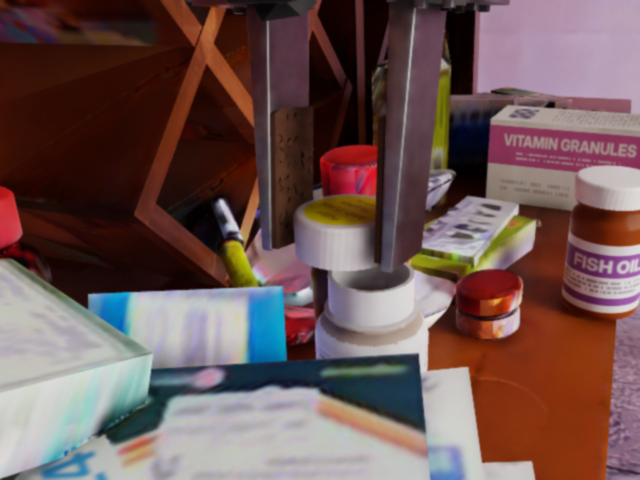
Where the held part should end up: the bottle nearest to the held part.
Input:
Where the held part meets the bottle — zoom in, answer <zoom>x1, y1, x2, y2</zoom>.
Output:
<zoom>230, 120, 450, 340</zoom>
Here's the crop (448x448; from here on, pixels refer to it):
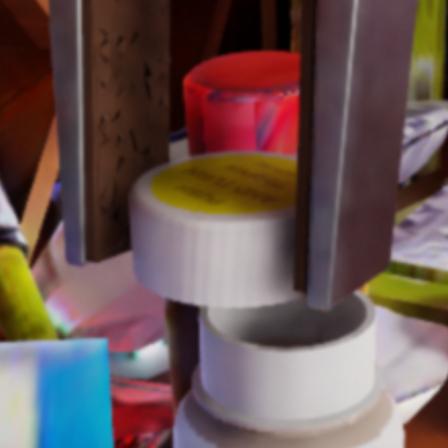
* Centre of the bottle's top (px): x=287, y=310
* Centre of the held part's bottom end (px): x=239, y=262
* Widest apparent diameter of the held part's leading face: 213 px
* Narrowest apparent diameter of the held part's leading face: 84 px
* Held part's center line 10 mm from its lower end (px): x=237, y=209
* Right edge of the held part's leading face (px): x=346, y=260
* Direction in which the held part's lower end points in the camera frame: [0.04, 0.92, 0.38]
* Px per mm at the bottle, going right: 5.7
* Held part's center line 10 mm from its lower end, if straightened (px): x=237, y=210
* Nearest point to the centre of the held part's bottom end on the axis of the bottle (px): x=286, y=269
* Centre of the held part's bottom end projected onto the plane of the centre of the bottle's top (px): x=239, y=303
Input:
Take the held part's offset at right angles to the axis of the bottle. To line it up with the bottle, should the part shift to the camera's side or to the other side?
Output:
the camera's side
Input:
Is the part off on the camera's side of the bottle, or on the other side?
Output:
the other side
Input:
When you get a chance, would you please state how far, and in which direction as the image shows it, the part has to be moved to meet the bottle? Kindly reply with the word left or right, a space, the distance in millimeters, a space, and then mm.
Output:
right 8.3 mm
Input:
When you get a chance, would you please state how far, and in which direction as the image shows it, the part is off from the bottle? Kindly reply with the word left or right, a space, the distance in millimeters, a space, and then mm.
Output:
left 8.3 mm
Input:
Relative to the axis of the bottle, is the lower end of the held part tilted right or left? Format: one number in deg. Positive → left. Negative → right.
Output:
0
